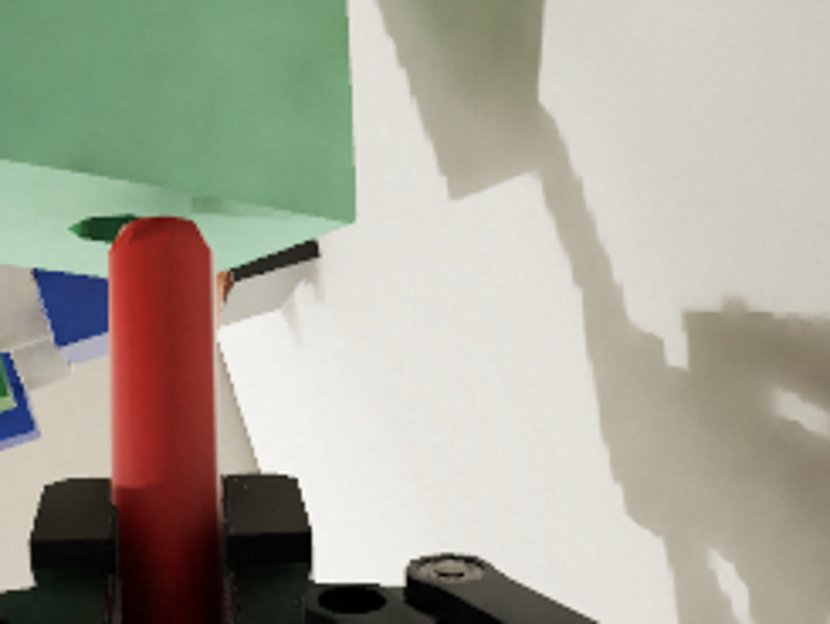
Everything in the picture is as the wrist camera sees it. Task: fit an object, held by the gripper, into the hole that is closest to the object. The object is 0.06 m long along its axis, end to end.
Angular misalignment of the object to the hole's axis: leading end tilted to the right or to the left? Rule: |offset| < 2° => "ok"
ok
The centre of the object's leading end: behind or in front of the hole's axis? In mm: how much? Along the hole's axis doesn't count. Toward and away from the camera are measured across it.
9 mm in front
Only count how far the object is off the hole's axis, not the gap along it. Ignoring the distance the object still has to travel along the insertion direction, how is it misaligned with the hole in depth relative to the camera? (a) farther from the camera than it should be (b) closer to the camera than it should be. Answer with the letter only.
b
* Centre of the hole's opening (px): (121,229)
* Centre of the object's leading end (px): (161,225)
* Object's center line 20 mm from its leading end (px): (165,423)
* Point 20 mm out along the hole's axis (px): (121,413)
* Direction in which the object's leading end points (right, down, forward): [-0.03, -1.00, 0.10]
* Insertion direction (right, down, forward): [-0.01, -1.00, 0.08]
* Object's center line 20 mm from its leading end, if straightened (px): (161,423)
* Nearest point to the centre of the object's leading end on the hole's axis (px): (121,249)
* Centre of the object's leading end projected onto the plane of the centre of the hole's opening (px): (161,204)
